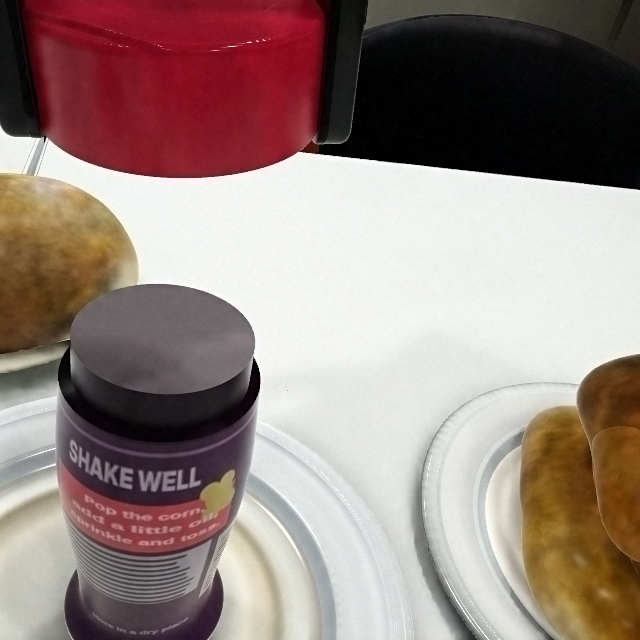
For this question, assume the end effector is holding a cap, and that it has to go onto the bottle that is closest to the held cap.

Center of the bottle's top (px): [165, 333]
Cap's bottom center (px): [183, 114]
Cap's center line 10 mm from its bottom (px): [181, 59]
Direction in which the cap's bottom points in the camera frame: [-0.08, 0.77, 0.63]
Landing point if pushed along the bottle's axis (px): [166, 348]
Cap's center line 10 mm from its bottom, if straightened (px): [187, 59]
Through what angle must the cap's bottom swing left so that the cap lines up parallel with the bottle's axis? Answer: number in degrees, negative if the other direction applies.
6
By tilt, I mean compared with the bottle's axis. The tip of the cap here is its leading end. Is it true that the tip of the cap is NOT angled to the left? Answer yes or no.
yes
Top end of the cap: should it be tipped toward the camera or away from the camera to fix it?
away
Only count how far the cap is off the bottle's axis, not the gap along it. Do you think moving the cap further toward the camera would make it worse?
Yes
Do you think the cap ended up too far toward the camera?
Yes
